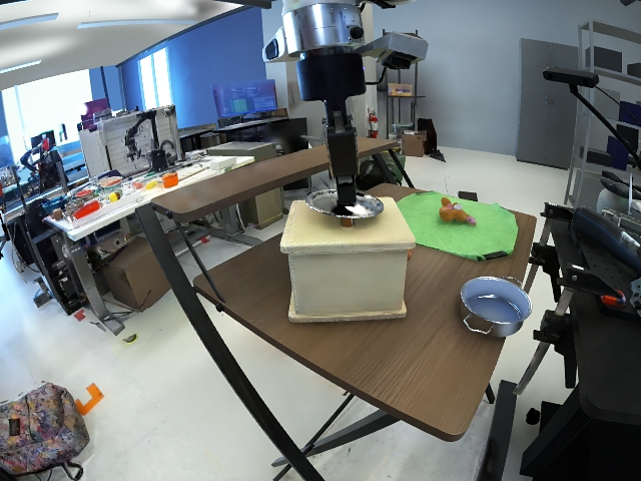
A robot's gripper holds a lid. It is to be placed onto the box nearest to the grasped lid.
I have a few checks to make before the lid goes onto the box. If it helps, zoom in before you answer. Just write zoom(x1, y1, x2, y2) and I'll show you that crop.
zoom(230, 100, 520, 390)
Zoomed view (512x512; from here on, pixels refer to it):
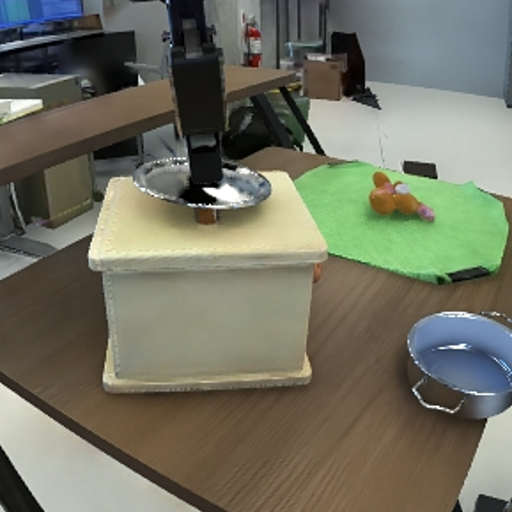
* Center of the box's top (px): (203, 206)
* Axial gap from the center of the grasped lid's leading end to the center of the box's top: 17.4 mm
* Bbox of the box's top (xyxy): [85, 170, 331, 258]
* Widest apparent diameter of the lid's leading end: 120 px
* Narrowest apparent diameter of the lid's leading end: 42 px
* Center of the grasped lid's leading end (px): (202, 183)
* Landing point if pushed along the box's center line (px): (203, 206)
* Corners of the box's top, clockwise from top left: (109, 176), (286, 170), (331, 249), (85, 258)
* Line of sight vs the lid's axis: 69.8 deg
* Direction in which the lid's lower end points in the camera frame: [-0.06, 0.89, 0.46]
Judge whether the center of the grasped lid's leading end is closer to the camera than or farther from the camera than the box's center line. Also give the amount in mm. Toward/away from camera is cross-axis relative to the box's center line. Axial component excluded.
Can't tell exactly from this view: somewhere between 2.0 mm closer and 12.0 mm farther. A closer look or another angle would help.
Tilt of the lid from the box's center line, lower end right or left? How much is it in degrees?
Left, 6.4 deg
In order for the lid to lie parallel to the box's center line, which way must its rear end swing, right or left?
Left
